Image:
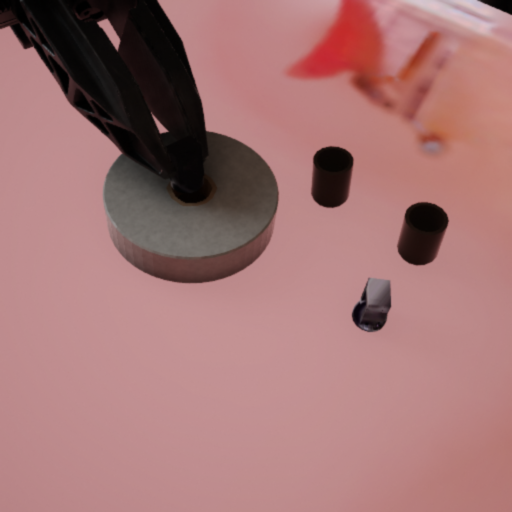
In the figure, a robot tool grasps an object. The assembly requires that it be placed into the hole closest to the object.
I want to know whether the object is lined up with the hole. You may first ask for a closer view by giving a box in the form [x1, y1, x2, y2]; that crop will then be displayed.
[120, 140, 220, 240]
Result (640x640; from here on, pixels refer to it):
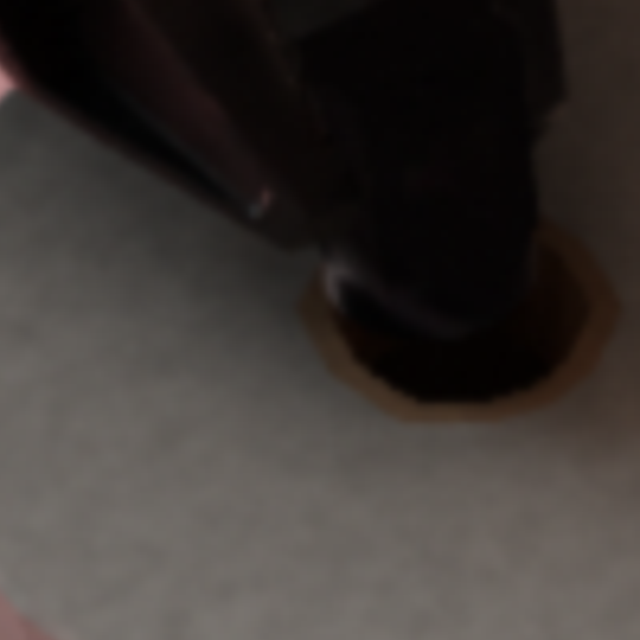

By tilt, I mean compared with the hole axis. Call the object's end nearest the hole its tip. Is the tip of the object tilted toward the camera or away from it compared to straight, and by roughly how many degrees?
Toward the camera, 6°

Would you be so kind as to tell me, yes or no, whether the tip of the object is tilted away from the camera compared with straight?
No

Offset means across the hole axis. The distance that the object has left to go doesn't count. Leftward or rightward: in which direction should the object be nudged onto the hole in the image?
Rightward

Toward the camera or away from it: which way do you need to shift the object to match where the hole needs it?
Away

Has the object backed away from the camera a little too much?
No

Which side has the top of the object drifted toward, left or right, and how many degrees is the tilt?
Left, 5°

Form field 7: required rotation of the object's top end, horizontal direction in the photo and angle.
Right, 5°
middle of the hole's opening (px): (460, 308)
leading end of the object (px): (432, 277)
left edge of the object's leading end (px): (325, 283)
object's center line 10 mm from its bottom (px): (413, 131)
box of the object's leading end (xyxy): [327, 209, 537, 346]
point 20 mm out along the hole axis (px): (460, 40)
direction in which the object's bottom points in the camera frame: [0.02, 0.68, 0.73]
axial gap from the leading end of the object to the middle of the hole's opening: 3 mm
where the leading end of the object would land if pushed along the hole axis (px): (432, 318)
